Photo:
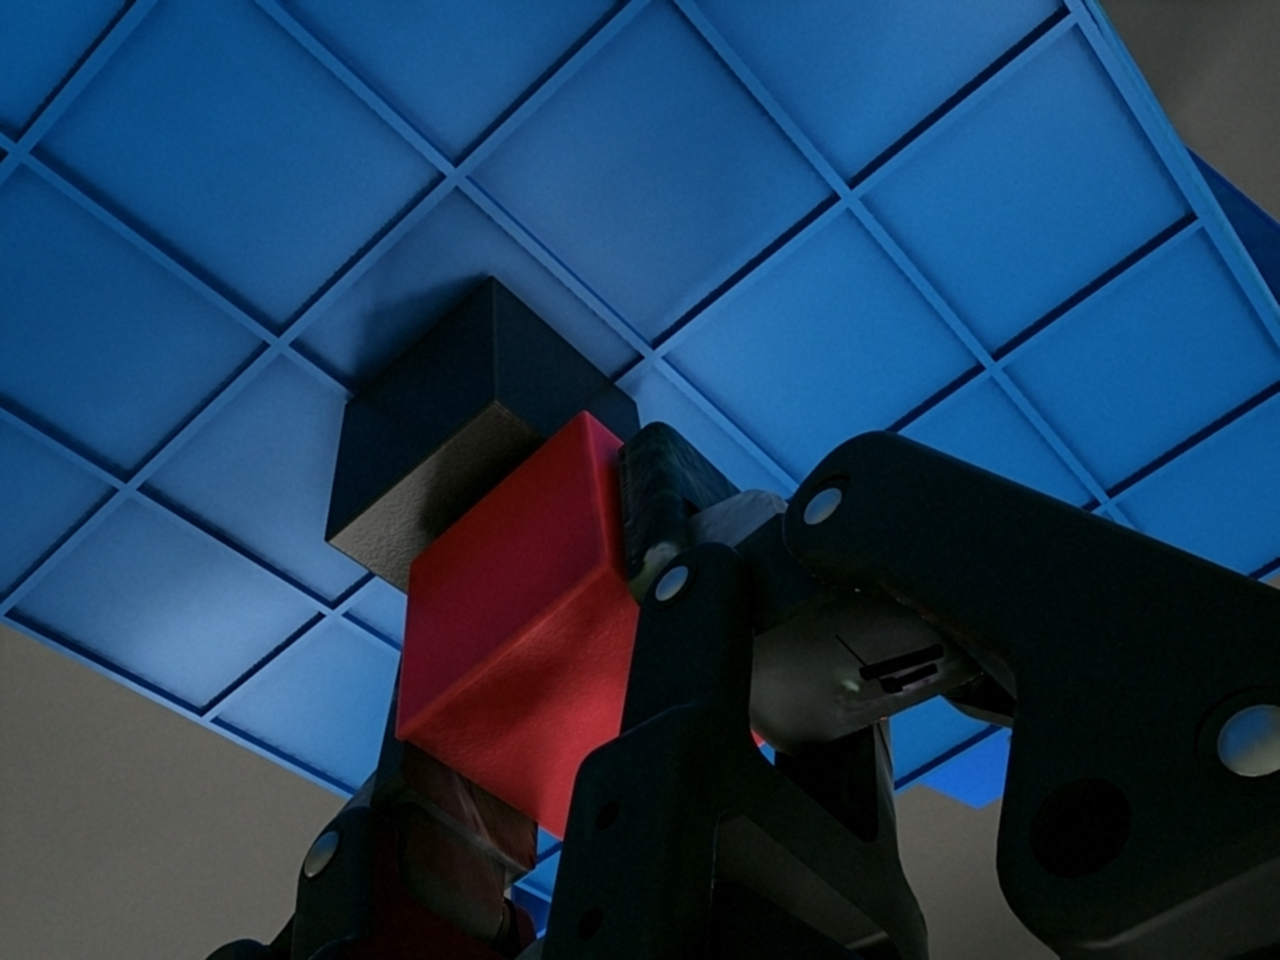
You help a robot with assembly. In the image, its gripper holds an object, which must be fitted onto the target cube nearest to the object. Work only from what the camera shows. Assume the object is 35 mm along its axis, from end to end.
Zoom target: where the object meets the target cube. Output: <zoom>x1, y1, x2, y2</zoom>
<zoom>90, 180, 870, 960</zoom>
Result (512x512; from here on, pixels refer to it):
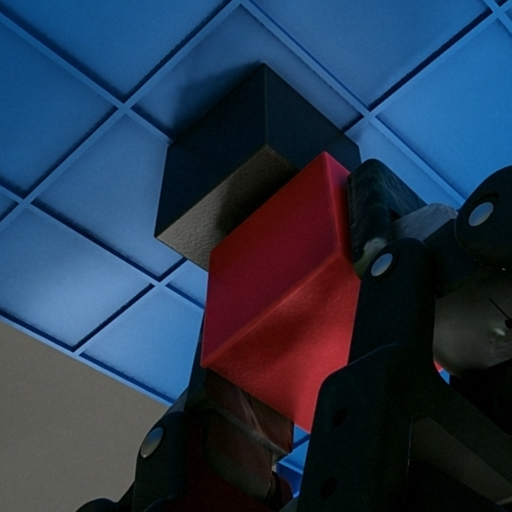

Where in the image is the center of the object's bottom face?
(322, 247)

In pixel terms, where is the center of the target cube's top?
(266, 235)

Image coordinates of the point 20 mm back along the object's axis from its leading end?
(329, 306)

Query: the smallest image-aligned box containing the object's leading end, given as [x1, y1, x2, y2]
[209, 149, 432, 330]

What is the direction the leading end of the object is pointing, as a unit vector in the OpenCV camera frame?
[-0.11, -0.54, 0.84]

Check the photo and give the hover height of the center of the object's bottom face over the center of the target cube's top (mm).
4

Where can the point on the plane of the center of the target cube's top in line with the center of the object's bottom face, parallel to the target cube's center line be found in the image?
(321, 236)

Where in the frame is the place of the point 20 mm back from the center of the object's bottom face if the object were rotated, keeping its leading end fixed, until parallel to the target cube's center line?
(329, 313)

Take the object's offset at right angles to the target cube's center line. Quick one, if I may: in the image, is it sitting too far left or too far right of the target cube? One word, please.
right

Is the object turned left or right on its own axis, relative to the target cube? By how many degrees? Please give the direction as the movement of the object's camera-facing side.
1 degree left

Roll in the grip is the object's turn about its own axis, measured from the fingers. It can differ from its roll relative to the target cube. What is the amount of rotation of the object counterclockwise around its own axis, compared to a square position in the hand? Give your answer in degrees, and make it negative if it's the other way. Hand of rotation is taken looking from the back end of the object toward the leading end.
0

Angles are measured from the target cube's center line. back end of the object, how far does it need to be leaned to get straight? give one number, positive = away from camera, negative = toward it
+6°

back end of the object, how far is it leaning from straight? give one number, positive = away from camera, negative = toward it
-6°

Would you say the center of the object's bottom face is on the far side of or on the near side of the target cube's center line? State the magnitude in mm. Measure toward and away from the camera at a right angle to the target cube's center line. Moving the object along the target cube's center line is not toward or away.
1 mm to the far side

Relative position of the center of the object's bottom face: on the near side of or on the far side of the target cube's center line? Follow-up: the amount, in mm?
1 mm to the far side
